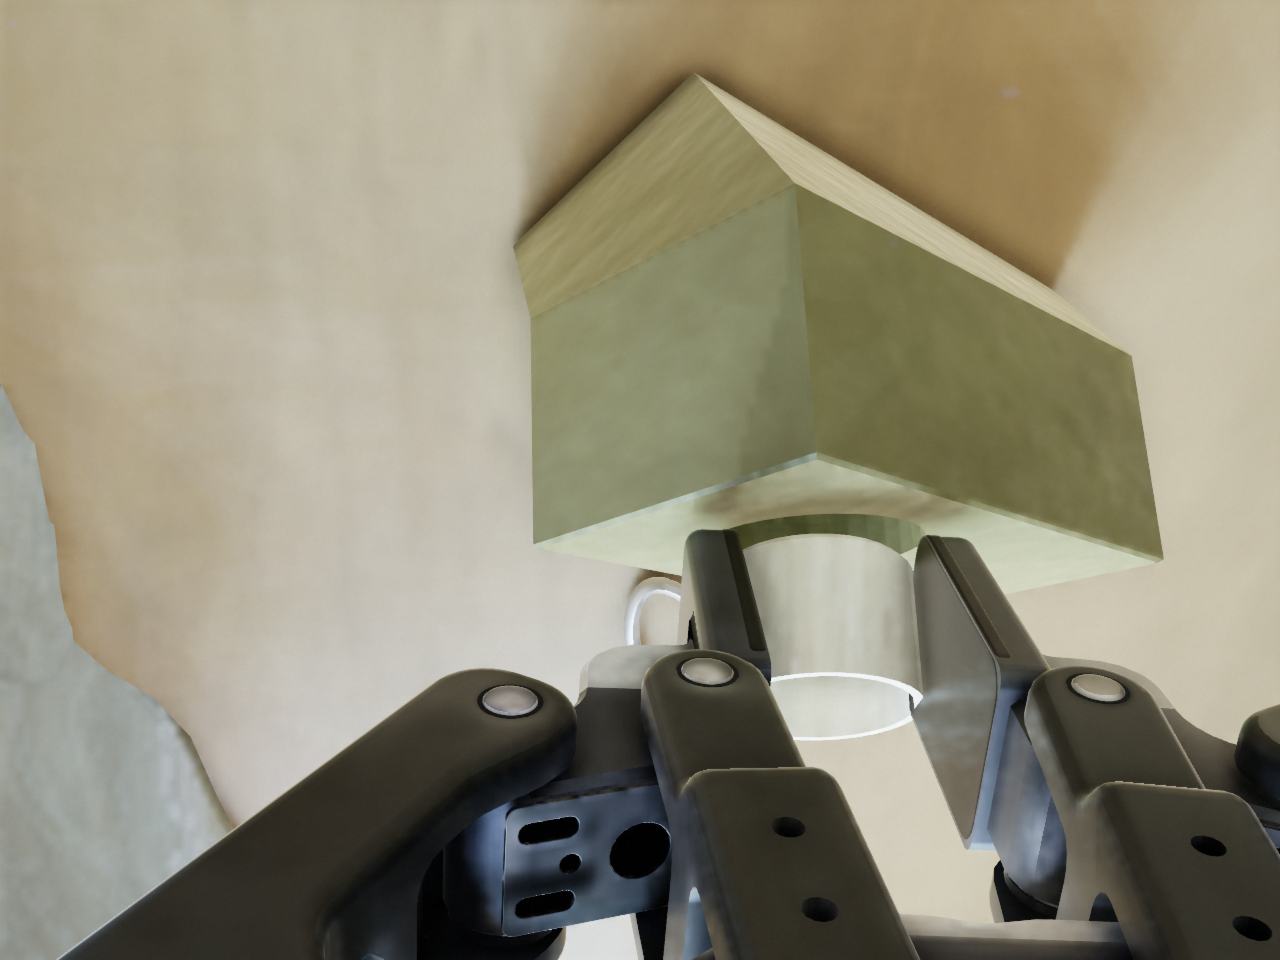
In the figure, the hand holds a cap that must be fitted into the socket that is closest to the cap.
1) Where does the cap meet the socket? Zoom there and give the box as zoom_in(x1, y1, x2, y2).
zoom_in(650, 470, 1060, 880)
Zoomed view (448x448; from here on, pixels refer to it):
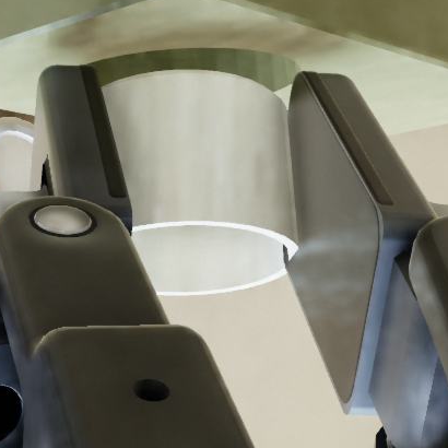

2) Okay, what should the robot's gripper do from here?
Tilt the cap's rear end 11 deg away from the camera, pivoting on its leading end. Shift the cap 10 mm away from the camera. Then slide it straight in.
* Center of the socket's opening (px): [175, 81]
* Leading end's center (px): [177, 113]
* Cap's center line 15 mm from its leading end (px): [184, 231]
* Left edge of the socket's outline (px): [52, 90]
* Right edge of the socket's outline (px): [301, 73]
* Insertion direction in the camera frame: [-0.04, -0.95, 0.30]
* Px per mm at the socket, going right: 7.8
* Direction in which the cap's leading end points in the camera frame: [0.01, -0.88, 0.48]
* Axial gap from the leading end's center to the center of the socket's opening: 7 mm
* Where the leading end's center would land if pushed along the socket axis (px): [173, 61]
